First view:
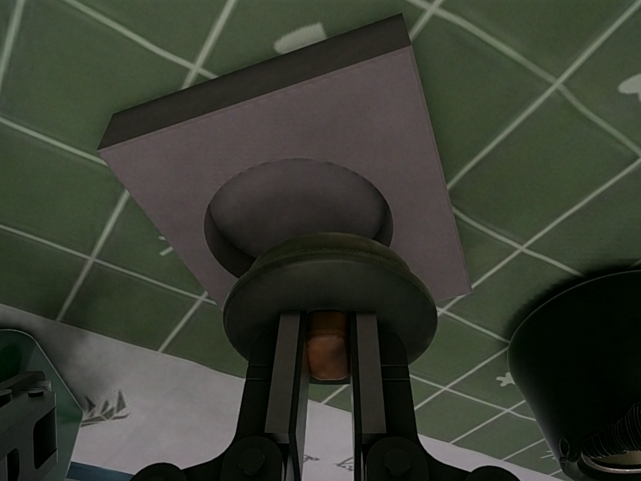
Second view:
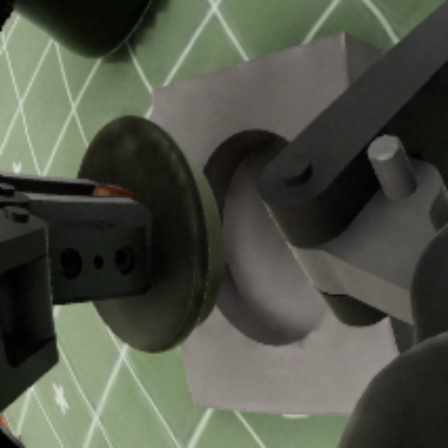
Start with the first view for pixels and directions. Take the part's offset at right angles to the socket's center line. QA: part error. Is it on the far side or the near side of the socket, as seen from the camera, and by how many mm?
Near side, 4.0 mm
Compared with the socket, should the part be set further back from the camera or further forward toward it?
Further back
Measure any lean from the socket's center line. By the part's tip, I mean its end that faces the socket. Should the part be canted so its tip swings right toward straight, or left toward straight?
Left
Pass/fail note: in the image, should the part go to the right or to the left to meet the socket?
To the left
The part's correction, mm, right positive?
-9.3 mm
